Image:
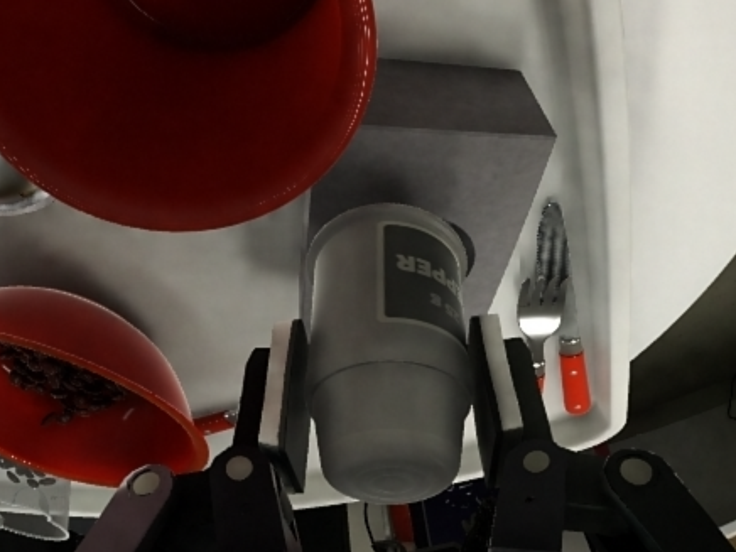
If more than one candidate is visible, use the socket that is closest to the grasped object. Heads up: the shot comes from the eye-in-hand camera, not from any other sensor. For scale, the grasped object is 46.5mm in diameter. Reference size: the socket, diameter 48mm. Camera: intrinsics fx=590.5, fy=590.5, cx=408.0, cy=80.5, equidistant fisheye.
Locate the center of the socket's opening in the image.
x=406, y=265
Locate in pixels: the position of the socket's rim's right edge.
x=475, y=254
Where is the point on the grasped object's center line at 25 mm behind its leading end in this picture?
x=387, y=327
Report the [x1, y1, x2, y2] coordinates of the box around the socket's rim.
[336, 215, 475, 307]
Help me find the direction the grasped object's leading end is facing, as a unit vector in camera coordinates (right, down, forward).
[-0.04, -0.41, 0.91]
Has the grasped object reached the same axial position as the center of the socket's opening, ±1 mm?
No
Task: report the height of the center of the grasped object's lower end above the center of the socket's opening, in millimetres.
19.9 mm
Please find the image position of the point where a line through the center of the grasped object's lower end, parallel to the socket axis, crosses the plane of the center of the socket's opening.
x=380, y=218
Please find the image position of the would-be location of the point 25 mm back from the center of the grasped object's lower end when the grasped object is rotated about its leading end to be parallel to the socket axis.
x=396, y=334
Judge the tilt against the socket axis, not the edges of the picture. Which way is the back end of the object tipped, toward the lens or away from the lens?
Toward the lens
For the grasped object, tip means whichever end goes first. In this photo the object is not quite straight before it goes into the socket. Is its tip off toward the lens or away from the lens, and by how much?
Away from the lens, 7°
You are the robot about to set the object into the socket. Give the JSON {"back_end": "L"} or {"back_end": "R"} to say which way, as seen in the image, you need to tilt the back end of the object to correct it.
{"back_end": "R"}
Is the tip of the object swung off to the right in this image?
Yes.
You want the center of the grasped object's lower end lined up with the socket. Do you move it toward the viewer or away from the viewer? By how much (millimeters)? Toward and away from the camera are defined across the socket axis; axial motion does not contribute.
Away, 24.3 mm
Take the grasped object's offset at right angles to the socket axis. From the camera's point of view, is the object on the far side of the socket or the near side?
The near side
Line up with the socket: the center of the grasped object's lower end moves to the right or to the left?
Right
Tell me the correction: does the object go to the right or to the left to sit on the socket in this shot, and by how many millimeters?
To the right, 6.1 millimeters
